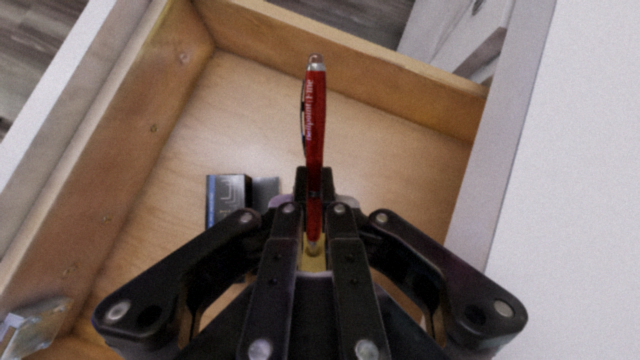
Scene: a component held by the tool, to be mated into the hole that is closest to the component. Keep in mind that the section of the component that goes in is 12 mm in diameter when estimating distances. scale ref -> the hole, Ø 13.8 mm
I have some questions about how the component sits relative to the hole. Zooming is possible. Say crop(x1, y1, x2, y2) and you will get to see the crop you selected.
crop(240, 180, 340, 280)
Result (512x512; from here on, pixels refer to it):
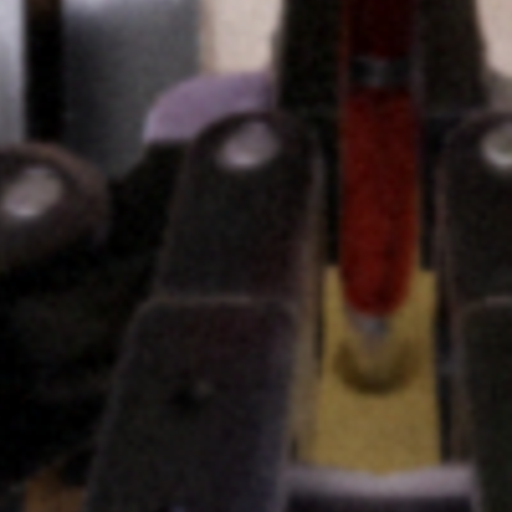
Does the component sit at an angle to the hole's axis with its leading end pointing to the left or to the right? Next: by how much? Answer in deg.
Right, 1°
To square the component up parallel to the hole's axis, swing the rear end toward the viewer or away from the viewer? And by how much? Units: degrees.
Toward, 1°
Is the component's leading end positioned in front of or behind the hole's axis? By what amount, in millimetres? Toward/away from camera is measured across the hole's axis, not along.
In front, 3.4 mm
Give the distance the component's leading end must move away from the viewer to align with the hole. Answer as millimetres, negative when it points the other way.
3.4
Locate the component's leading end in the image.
x=375, y=373
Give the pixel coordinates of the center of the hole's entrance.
x=376, y=362
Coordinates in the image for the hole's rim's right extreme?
x=421, y=363
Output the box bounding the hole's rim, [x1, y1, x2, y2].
[332, 331, 420, 396]
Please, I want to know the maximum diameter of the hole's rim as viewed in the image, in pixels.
88 px
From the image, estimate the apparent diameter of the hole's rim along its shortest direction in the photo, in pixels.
65 px
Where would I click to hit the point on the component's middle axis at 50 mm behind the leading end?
x=378, y=83
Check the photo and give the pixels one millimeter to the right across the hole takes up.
6.5
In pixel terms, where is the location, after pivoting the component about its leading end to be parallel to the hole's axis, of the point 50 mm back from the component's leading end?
x=383, y=87
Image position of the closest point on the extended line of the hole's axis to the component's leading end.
x=376, y=356
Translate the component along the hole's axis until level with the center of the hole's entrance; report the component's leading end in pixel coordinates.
x=375, y=379
